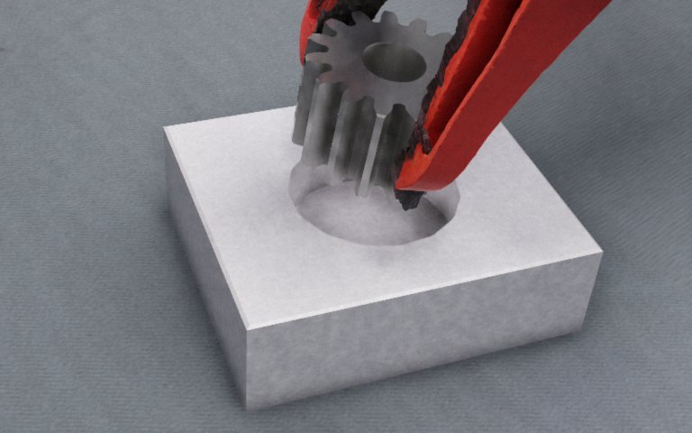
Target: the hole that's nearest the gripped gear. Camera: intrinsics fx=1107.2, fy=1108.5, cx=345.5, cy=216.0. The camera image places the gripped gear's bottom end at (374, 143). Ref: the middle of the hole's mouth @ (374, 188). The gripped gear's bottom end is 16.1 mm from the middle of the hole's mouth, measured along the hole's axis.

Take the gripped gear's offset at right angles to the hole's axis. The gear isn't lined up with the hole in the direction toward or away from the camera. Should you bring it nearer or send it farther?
Farther
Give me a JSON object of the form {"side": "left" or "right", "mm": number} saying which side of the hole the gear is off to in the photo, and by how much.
{"side": "left", "mm": 1}
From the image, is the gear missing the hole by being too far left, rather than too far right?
Yes
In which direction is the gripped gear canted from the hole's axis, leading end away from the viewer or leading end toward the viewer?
away
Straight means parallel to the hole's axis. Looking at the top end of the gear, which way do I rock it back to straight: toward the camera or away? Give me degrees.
Away from the camera, 3°
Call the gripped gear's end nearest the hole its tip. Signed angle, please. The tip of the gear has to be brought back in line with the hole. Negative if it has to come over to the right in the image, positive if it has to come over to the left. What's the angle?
-6°
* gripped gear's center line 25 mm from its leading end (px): (393, 63)
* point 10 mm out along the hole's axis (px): (377, 157)
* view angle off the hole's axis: 51°
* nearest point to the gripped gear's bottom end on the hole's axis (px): (379, 138)
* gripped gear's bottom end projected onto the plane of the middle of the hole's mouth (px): (369, 192)
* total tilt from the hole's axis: 7°
